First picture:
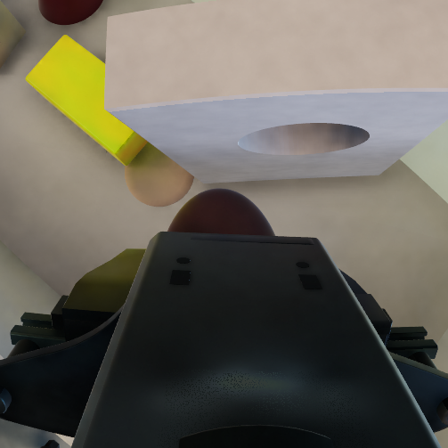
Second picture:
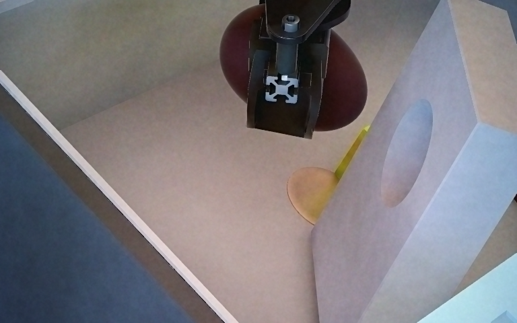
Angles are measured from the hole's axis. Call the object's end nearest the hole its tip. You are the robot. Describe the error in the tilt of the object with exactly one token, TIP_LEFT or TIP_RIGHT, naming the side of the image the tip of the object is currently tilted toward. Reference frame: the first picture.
TIP_LEFT
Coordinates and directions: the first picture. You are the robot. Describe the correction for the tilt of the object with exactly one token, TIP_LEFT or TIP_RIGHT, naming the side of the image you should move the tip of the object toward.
TIP_RIGHT
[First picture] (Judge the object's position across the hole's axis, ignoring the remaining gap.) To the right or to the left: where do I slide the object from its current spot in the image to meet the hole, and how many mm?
To the right, 27 mm
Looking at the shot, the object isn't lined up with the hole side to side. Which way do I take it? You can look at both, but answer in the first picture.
Right
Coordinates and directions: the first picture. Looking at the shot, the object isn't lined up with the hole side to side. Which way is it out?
Left
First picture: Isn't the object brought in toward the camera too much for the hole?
No
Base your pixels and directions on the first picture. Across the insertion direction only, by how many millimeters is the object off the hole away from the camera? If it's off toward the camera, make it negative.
+7 mm
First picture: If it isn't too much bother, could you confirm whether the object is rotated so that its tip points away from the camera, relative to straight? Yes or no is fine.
Yes
